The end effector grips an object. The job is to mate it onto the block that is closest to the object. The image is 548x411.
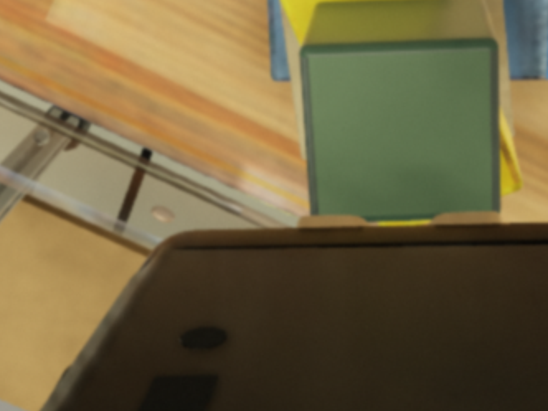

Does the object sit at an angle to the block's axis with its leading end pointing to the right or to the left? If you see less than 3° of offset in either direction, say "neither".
neither
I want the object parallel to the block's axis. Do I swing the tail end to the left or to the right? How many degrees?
0°
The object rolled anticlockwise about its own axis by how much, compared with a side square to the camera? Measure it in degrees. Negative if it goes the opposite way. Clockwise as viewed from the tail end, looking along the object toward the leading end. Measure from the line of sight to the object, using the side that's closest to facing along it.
1
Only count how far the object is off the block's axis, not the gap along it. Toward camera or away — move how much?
9.7 mm toward the camera.
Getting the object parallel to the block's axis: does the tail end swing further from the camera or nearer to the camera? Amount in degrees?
4° nearer
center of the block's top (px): (402, 136)
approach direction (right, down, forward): [0.00, -0.29, 0.96]
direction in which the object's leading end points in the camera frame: [-0.01, -0.36, 0.93]
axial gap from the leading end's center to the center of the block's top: 31.8 mm
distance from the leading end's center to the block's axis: 9.7 mm
